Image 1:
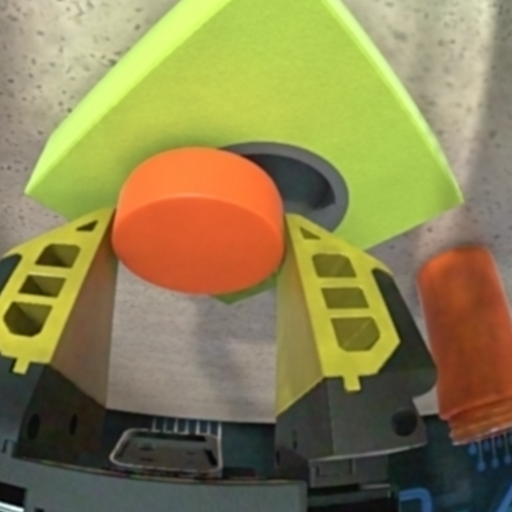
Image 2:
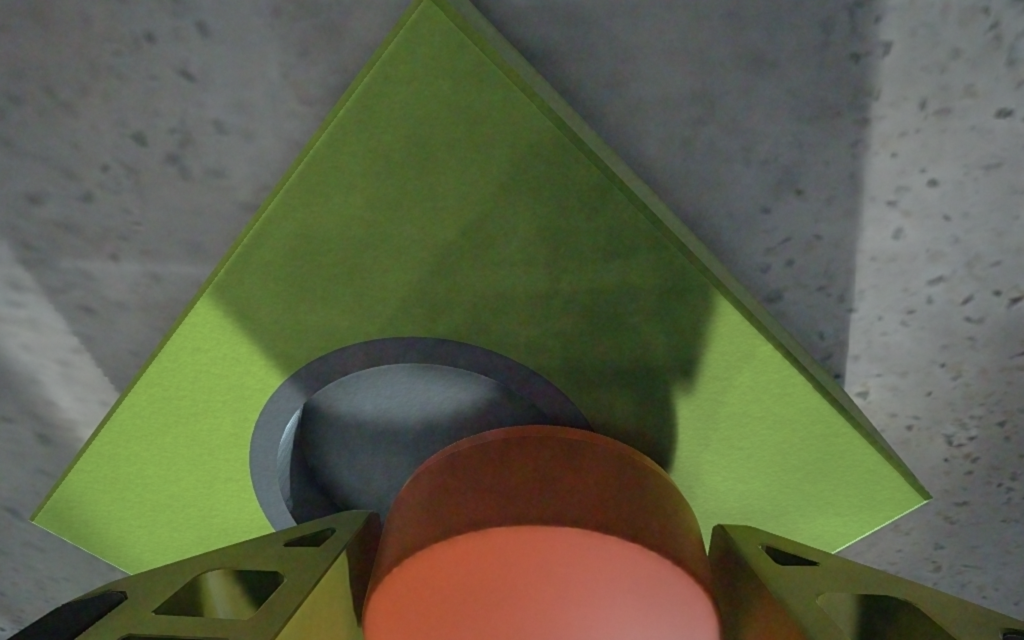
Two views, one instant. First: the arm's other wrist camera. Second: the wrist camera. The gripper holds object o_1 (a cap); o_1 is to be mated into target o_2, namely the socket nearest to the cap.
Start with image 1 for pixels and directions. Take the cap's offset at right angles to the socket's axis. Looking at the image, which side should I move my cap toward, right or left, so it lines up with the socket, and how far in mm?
Right, 18.8 mm
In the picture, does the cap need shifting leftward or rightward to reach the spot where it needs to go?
It needs shifting rightward.
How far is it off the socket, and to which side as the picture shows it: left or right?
18.8 mm to the left
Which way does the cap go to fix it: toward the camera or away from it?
Away from the camera, 6.5 mm.
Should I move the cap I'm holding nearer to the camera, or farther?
I should move it farther.
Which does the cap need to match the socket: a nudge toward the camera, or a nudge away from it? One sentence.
It needs a nudge away from the camera.
